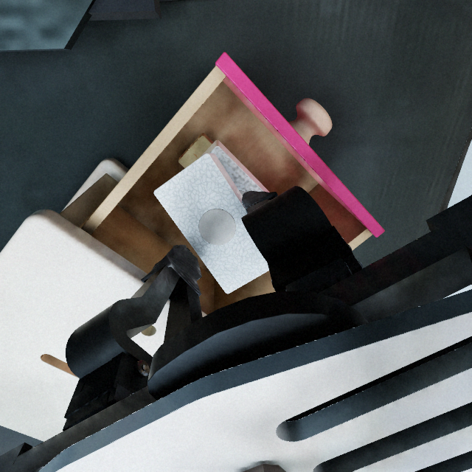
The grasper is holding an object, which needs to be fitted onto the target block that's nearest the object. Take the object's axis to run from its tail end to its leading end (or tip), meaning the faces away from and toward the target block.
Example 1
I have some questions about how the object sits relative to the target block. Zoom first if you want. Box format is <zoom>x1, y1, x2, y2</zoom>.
<zoom>40, 70, 320, 350</zoom>
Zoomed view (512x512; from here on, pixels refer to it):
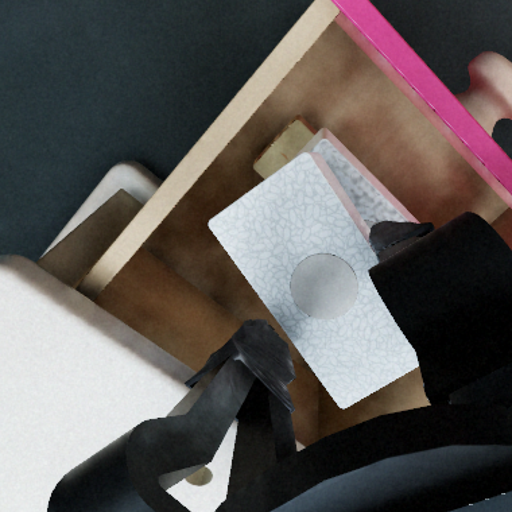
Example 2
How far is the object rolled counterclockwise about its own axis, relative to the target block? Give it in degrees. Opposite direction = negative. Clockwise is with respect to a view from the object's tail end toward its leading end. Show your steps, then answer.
Across its leading end, its midline runs from (271, 183) to (391, 358)
Matched to the target block, that would run from (256, 196) to (406, 347)
So it's rolled about 11° clockwise
=> -11
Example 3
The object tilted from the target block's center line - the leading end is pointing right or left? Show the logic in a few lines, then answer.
Leading end at (333, 273)
20 mm back along its center line: (325, 288)
If it were straight, that would be at (335, 301)
The difference has a component of 8.0 px left
At about 3.39 px/mm, that's 8.0 / 3.39 = 2.4 mm
Its tail end leans asin(2.4 / 20) = 7° that way, so its leading end points right
=> right
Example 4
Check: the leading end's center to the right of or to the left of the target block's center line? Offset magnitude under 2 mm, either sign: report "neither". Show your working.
Leading end at (333, 273), target block at (361, 249)
Gap along the axis ≈ 9.3 mm
Pushed straight on, it lands at (332, 262)
Its miss has a component of 30.3 px left
Scale that way ≈ 2.91 px/mm
Offset = 30.3 / 2.91 = 10.4 mm
=> left
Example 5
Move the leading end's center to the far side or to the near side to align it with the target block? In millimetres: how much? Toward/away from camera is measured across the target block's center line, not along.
near side, 3.7 mm
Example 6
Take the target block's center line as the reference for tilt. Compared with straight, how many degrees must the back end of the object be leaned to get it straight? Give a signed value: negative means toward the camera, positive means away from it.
+13°
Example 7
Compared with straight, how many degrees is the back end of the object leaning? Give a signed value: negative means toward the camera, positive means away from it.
-13°
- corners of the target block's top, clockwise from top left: (324, 135), (467, 279), (392, 342), (247, 217)
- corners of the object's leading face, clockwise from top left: (227, 214), (318, 150), (436, 331), (347, 384)
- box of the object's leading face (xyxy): [227, 150, 436, 384]
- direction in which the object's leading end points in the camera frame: [0.08, -0.26, 0.96]
